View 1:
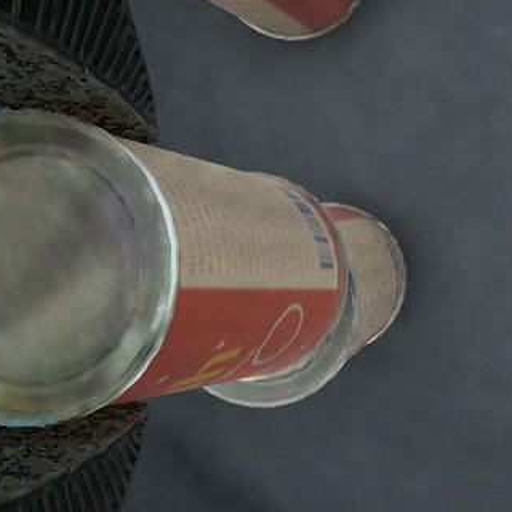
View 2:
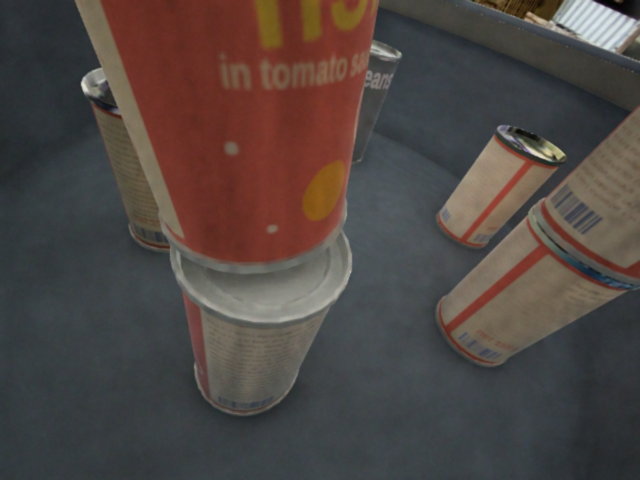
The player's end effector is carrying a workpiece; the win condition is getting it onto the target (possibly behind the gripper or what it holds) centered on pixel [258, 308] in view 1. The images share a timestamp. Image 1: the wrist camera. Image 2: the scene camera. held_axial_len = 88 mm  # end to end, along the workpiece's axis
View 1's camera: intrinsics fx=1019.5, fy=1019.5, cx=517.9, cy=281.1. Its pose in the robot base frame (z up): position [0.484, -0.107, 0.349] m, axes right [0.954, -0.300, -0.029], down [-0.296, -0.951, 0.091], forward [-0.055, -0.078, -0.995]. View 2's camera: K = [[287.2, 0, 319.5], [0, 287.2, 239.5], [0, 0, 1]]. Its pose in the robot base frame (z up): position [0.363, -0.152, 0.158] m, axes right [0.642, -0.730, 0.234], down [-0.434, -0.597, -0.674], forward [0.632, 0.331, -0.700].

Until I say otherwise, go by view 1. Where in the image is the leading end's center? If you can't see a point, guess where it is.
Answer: (249, 276)

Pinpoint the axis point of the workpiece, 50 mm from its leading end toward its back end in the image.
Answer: (144, 272)

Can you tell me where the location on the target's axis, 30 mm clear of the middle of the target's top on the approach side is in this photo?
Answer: (220, 324)

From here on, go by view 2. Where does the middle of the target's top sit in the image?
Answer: (268, 241)

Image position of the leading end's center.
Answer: (258, 204)

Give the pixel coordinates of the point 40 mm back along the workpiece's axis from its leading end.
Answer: (242, 38)

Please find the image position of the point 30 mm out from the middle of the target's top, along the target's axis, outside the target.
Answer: (283, 147)

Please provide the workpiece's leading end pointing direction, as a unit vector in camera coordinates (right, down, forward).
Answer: [-0.08, 0.71, 0.70]

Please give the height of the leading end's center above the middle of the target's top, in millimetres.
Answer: 6.6 mm

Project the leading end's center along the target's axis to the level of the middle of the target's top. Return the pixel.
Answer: (256, 221)

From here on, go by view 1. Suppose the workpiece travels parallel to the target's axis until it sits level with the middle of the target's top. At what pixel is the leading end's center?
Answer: (257, 274)

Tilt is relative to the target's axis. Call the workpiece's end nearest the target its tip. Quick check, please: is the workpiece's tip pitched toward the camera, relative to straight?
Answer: Yes

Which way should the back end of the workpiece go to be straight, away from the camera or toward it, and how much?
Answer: Toward the camera, 5 degrees.

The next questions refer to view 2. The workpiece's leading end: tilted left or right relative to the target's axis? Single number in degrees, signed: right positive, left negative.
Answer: 9
